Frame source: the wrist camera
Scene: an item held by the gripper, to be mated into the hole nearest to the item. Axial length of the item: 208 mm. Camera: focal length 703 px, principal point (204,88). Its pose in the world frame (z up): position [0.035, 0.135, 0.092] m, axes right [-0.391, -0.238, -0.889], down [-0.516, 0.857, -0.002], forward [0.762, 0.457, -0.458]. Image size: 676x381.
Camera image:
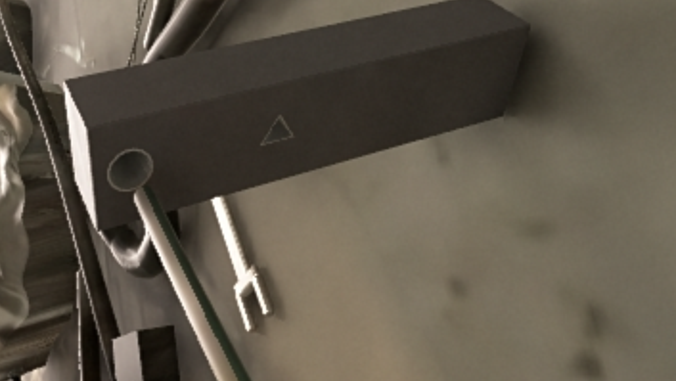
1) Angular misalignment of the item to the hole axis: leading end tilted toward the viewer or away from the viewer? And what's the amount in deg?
0.1° toward
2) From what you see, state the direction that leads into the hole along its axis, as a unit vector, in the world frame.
[1.00, 0.00, 0.00]
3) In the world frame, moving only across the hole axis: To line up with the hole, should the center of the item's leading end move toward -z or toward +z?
+z
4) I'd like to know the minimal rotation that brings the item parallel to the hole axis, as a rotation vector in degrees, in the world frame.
[0, 0, 0]
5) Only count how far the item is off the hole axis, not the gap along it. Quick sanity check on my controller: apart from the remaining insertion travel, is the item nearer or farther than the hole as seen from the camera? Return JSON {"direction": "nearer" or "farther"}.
{"direction": "farther"}
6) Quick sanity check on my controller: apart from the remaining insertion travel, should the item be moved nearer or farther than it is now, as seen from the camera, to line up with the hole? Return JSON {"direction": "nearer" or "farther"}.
{"direction": "nearer"}
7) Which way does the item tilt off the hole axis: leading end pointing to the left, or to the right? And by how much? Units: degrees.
0.3° left
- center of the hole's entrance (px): (130,170)
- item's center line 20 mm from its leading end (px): (183,271)
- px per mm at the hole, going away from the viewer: 4.0
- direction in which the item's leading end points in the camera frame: [-0.40, -0.51, 0.76]
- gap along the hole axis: 2.5 mm
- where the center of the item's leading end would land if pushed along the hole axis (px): (138,185)
